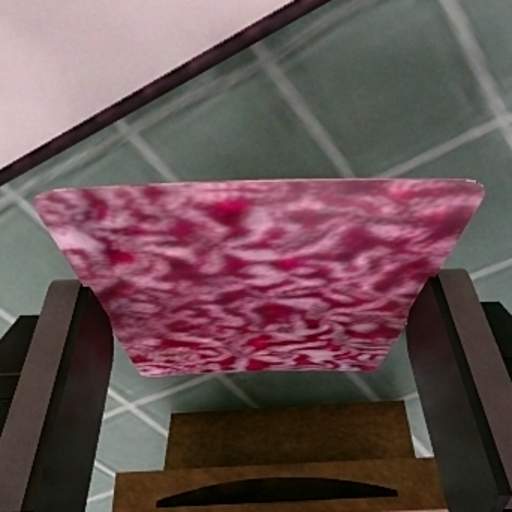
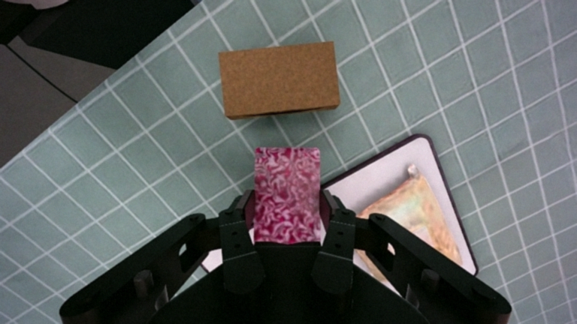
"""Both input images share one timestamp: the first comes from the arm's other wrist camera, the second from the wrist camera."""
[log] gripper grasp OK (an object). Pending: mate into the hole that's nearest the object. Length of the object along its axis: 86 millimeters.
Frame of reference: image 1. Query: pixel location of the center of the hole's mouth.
(274, 489)

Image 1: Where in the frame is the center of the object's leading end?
(259, 371)

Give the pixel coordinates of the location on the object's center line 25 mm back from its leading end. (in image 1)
(259, 339)

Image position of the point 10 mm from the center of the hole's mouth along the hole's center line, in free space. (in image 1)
(270, 482)

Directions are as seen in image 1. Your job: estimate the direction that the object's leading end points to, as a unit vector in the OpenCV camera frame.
[0.00, 0.55, 0.83]

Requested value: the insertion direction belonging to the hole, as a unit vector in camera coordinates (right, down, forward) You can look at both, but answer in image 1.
[0.12, 0.60, 0.79]

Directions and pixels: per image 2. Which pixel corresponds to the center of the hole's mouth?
(283, 112)

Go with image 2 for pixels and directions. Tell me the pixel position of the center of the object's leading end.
(287, 147)

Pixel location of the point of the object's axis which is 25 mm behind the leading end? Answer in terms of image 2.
(287, 176)

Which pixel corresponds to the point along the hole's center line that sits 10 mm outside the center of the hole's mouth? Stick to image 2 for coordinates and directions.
(285, 125)

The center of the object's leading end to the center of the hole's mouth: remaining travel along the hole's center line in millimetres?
24.8 mm

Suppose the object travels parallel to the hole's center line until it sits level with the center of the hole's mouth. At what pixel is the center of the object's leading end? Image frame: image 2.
(284, 119)

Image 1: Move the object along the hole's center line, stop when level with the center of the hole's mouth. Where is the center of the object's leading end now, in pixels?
(269, 402)

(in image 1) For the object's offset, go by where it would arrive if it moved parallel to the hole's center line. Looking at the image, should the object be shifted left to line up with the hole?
No

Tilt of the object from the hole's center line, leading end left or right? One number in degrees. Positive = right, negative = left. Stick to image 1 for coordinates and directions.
-7

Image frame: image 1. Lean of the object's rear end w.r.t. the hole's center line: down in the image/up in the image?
down

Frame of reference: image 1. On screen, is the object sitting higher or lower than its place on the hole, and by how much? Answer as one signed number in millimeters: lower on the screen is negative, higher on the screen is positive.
+21.4 mm

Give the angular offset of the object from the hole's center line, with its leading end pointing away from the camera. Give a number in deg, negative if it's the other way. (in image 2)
4
